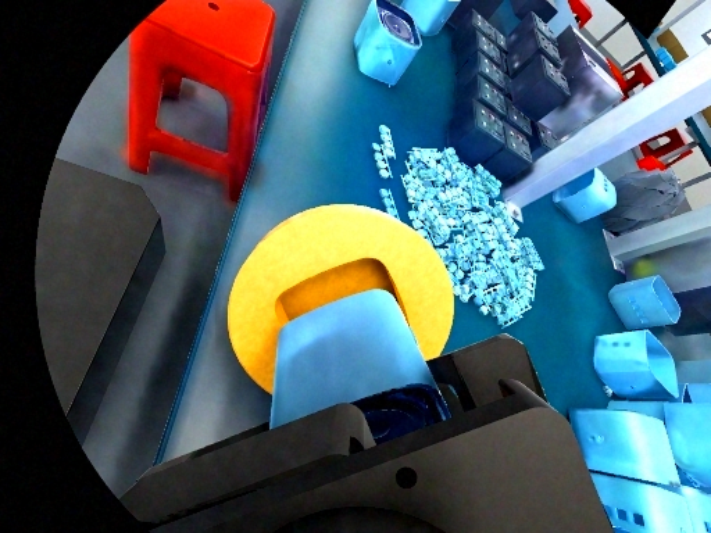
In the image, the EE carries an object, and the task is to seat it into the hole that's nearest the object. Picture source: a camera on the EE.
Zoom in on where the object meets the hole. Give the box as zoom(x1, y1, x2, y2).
zoom(220, 210, 460, 450)
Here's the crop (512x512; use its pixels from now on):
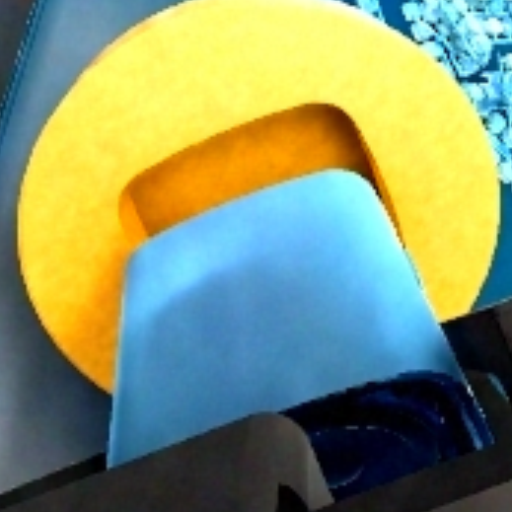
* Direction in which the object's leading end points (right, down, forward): [-0.16, -0.49, 0.86]
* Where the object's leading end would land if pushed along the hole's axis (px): [275, 270]
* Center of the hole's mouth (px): [270, 243]
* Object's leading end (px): [279, 291]
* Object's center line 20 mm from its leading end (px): [290, 346]

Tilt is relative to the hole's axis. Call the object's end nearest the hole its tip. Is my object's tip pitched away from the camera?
No.

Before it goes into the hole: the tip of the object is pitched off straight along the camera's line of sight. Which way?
Toward the lens

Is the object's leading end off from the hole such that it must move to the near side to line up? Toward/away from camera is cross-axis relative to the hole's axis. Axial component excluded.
Yes

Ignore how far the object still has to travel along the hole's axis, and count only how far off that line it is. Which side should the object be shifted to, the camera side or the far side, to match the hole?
The camera side, 9.9 mm.

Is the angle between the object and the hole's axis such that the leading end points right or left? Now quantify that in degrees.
0°
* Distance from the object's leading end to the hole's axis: 9.9 mm
